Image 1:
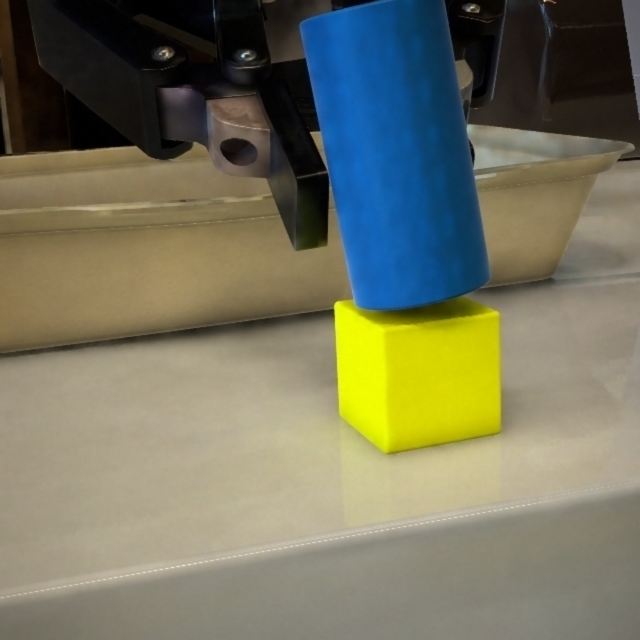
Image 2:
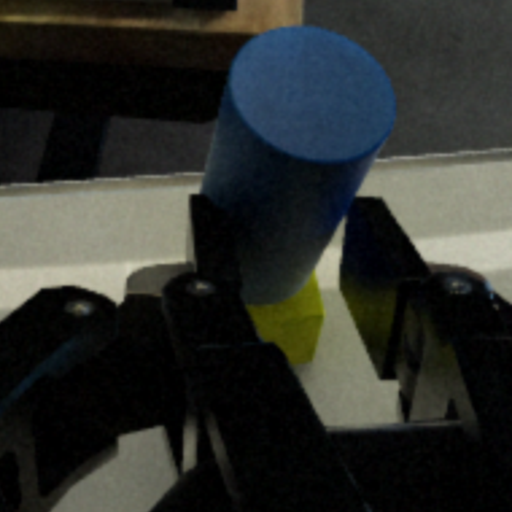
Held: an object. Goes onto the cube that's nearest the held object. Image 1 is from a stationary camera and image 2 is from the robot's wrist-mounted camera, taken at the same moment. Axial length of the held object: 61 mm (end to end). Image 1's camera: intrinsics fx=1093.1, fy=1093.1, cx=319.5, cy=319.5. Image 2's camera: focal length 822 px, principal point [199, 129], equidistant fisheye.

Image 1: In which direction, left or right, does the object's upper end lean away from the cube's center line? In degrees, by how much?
Left, 9.7°

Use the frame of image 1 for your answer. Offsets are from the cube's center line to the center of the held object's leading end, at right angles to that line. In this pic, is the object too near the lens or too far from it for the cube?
Too near

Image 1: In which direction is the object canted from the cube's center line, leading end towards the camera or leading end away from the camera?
Towards

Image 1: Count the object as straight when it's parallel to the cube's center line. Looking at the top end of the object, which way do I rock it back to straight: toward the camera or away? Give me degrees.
Toward the camera, 2.2°
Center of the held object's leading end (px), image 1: [422, 291]
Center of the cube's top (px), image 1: [414, 305]
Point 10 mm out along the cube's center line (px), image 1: [413, 261]
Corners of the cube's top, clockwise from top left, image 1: [332, 300], [443, 285], [502, 311], [380, 329]
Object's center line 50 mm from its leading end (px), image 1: [376, 59]
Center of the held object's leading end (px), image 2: [252, 247]
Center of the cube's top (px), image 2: [255, 271]
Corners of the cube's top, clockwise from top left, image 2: [188, 228], [302, 213], [327, 315], [204, 332]
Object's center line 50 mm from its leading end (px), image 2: [303, 126]
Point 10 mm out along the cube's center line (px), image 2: [257, 249]
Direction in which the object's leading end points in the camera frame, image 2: [-0.13, 0.56, 0.82]
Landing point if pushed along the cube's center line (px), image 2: [252, 256]
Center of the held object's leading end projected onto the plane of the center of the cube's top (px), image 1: [423, 309]
